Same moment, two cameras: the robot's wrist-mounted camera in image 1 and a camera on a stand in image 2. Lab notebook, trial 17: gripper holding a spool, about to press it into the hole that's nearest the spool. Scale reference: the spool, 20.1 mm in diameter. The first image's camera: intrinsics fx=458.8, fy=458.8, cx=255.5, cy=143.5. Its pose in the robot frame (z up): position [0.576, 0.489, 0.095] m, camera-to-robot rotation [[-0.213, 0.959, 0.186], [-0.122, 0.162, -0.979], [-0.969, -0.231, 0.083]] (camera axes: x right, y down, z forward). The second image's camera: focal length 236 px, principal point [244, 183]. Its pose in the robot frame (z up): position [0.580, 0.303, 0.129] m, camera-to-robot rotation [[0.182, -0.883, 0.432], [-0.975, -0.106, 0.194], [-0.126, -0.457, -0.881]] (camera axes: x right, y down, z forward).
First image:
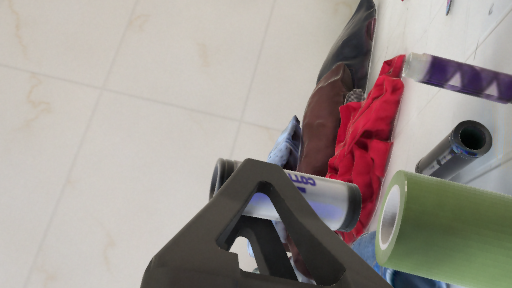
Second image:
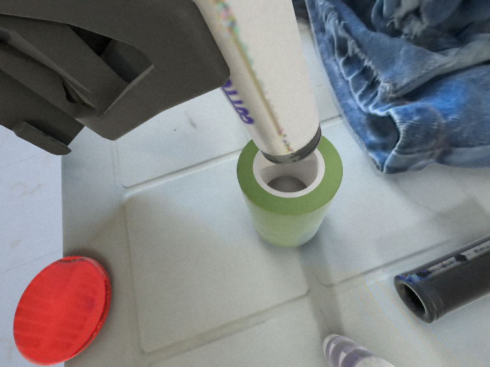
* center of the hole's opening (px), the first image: [389, 216]
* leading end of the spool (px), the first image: [350, 207]
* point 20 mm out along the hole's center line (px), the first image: [340, 204]
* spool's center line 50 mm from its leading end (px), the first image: [231, 185]
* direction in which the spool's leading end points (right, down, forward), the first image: [0.96, 0.20, 0.21]
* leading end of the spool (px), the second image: [289, 138]
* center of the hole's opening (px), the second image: [288, 165]
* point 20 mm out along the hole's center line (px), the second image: [290, 130]
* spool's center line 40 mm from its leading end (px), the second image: [234, 9]
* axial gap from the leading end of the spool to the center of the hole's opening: 1.6 cm
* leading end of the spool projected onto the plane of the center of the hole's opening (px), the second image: [287, 164]
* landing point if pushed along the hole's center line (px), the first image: [389, 217]
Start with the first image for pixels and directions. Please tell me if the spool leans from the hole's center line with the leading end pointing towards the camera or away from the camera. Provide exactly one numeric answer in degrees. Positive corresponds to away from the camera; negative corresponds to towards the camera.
16.6
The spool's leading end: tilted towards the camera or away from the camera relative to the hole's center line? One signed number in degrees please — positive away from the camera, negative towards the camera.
16.6
